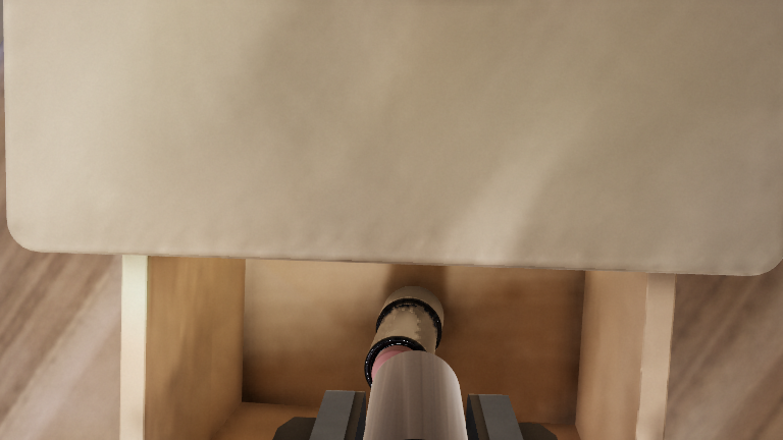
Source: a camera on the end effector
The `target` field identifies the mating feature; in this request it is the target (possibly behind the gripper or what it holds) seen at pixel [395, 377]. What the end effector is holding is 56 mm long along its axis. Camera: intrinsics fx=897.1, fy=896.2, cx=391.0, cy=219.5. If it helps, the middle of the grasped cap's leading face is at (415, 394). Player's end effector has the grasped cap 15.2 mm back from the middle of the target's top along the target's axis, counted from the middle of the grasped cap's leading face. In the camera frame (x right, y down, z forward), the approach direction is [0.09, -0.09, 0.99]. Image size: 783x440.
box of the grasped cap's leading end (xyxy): [371, 350, 460, 437]
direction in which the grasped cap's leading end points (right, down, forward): [0.03, -0.08, 1.00]
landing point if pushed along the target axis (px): (419, 375)
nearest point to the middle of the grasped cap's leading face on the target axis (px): (389, 396)
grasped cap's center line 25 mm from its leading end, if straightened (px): (407, 433)
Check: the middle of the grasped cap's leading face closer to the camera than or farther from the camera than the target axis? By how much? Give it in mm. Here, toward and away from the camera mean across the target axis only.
closer, 2.0 mm
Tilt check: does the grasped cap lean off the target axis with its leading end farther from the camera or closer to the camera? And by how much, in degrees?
farther, 1°
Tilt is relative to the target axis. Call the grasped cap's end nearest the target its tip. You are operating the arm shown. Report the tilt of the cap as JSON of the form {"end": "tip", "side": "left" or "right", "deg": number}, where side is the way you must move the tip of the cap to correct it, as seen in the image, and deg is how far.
{"end": "tip", "side": "right", "deg": 3}
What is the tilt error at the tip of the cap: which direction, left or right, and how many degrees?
Left, 3°
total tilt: 3°
